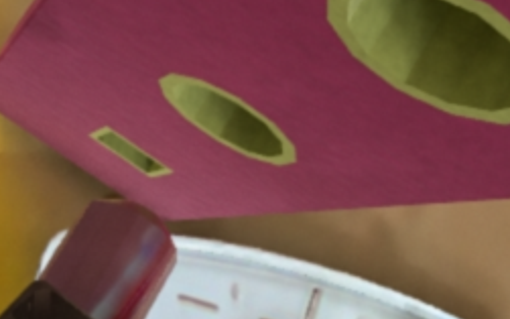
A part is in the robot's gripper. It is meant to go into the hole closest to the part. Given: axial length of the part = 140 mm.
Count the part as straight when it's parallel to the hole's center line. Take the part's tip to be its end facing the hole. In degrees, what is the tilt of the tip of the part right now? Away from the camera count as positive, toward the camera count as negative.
+16°
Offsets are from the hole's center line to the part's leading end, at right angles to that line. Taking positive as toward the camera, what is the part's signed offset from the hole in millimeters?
+5.3 mm
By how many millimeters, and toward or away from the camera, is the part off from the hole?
5.3 mm toward the camera.
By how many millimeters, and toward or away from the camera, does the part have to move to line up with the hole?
5.3 mm away from the camera.
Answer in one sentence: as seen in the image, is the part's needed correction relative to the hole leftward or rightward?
Its needed correction is rightward.
